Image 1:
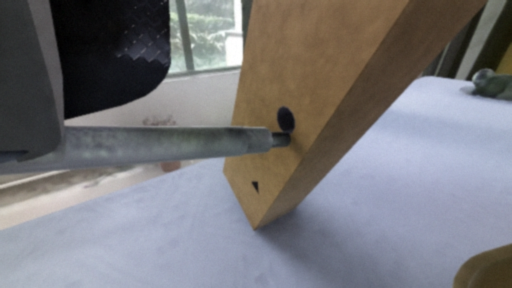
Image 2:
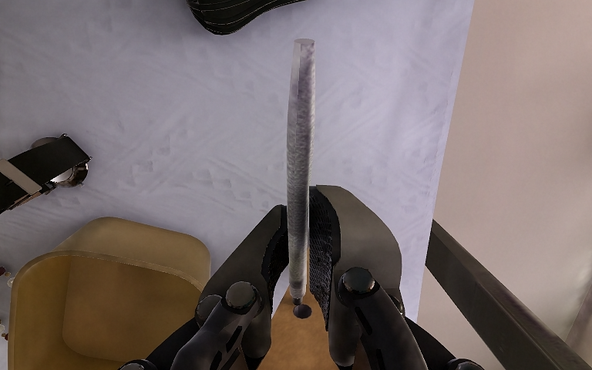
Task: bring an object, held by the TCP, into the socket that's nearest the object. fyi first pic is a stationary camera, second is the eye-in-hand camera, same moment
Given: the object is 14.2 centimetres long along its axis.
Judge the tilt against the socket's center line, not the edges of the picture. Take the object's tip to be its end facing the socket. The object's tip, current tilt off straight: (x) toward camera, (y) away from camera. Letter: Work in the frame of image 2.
y

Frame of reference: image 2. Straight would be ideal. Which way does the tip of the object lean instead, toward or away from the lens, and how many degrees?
Away from the lens, 17°

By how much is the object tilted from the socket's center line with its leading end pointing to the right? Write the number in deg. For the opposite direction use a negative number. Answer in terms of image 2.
-1

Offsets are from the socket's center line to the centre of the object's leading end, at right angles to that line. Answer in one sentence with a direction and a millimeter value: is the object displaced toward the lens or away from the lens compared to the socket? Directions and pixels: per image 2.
It is displaced 6.4 mm away from the lens.

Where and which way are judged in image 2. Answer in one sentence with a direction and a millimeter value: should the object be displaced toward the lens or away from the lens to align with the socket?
It should be displaced 6.4 mm toward the lens.
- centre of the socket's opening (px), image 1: (285, 120)
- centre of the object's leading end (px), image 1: (285, 139)
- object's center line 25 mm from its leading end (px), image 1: (228, 141)
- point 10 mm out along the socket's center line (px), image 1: (263, 126)
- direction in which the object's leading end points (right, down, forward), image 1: [0.80, -0.03, 0.60]
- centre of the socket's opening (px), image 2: (302, 311)
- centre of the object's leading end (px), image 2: (297, 300)
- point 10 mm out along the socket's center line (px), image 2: (302, 297)
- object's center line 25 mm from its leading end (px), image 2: (297, 276)
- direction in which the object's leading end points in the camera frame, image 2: [-0.01, 0.77, 0.64]
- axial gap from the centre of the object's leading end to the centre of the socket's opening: 1.5 mm
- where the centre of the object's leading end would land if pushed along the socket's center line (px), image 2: (297, 302)
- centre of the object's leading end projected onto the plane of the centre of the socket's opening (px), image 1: (288, 138)
